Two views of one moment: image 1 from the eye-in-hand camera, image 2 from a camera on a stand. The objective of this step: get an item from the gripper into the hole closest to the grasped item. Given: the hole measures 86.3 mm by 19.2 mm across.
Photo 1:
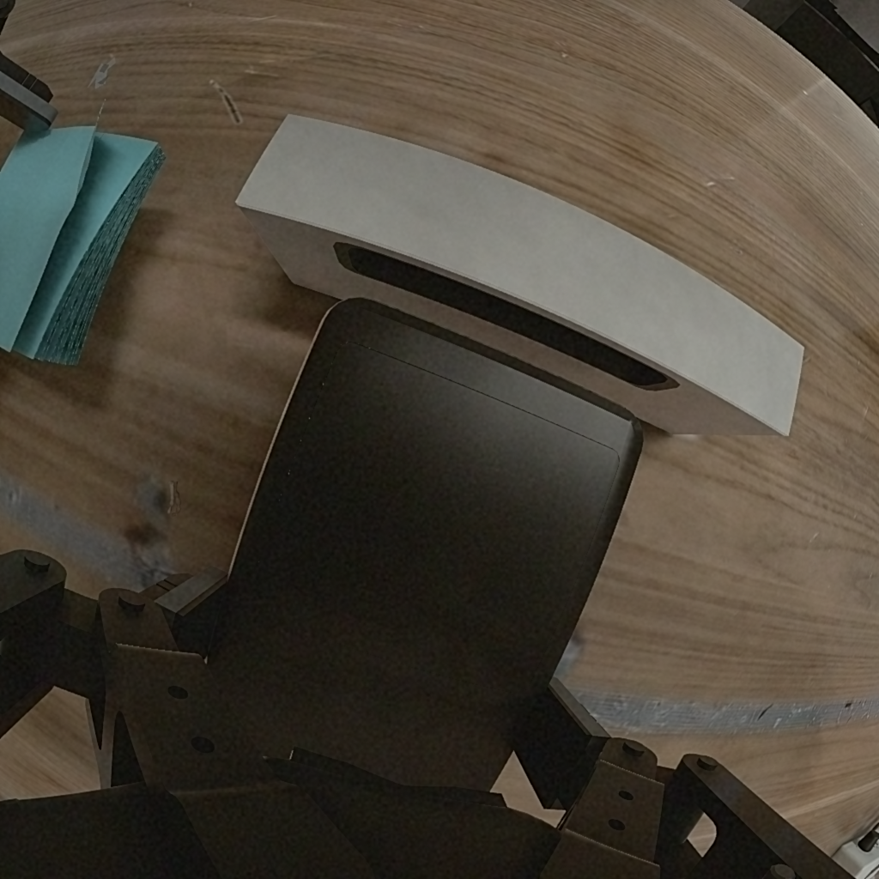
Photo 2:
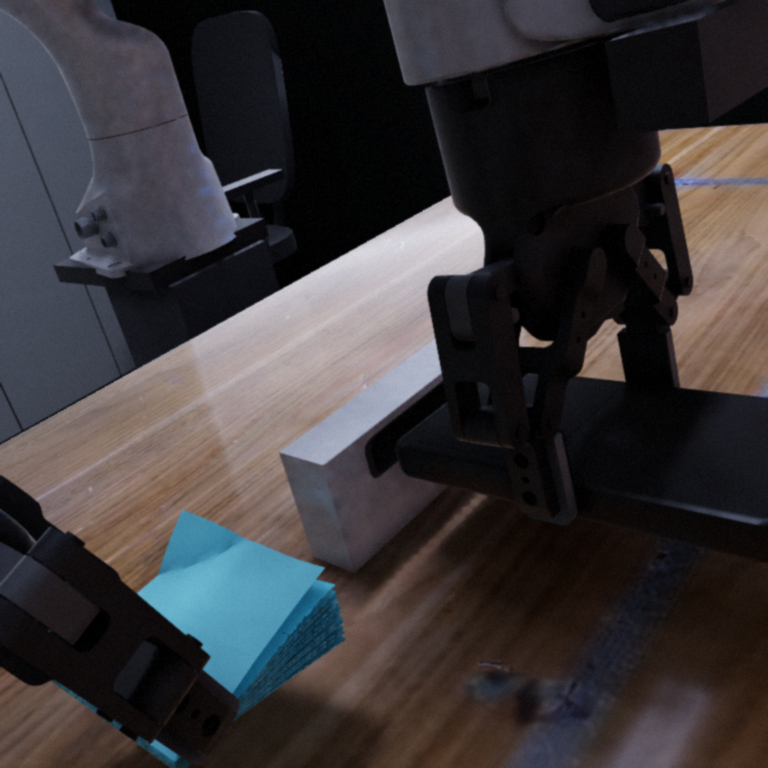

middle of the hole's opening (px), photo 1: x=512, y=318
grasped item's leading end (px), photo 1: x=500, y=355
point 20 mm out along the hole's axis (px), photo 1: x=485, y=392
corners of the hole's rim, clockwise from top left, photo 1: x=345, y=243, x=675, y=380, x=638, y=387, x=353, y=271
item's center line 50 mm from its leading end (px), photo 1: x=426, y=549
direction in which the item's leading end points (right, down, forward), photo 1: [0.36, -0.93, 0.07]
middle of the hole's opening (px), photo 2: x=429, y=413
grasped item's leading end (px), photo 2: x=445, y=416
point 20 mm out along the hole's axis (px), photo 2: x=461, y=420
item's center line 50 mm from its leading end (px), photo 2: x=533, y=431
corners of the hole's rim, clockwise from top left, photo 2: x=368, y=441, x=475, y=356, x=481, y=389, x=377, y=476
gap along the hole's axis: 10 mm
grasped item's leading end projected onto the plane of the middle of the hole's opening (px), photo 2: x=429, y=413
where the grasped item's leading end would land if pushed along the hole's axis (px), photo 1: x=513, y=319
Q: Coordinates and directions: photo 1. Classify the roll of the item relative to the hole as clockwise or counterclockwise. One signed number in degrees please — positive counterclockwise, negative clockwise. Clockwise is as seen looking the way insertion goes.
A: -1
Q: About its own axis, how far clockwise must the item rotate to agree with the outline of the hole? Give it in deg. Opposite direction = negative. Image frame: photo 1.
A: -1
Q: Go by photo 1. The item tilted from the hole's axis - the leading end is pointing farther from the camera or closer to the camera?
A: farther
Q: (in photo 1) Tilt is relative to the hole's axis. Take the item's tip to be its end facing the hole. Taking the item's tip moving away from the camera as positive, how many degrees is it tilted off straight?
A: 3°
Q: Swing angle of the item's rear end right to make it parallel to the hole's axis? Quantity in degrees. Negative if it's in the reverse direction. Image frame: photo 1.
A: 0
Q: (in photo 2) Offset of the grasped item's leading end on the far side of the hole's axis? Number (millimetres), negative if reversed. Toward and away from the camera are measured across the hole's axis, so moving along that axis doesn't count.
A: 0
